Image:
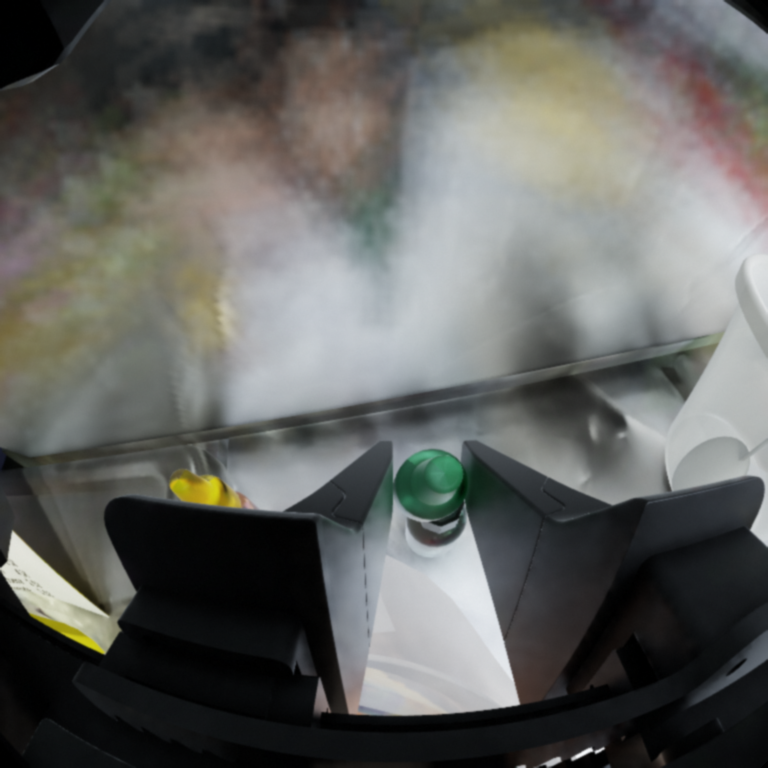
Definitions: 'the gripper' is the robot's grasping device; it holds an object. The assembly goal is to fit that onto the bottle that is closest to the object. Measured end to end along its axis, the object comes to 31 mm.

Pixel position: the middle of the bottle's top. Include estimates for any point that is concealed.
(440, 503)

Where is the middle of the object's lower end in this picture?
(426, 489)

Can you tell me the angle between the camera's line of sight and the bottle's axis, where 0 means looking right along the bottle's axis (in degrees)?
17°

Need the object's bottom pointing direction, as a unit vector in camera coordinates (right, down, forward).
[0.02, 0.40, 0.92]

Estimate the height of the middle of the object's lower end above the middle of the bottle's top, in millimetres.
11.4 mm

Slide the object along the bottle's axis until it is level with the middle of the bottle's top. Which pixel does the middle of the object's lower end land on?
(426, 500)

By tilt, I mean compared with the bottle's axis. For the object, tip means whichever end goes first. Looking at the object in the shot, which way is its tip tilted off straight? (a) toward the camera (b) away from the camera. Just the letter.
b

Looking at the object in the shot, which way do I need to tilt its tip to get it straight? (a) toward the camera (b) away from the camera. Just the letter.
a

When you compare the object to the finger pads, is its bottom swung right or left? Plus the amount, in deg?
0°

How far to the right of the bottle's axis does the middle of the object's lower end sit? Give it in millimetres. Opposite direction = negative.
-4.7

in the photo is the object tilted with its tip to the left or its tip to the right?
left

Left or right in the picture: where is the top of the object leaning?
Right

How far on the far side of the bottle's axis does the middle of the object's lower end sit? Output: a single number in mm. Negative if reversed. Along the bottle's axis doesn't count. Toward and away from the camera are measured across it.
+0.7

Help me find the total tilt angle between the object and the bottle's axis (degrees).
13°
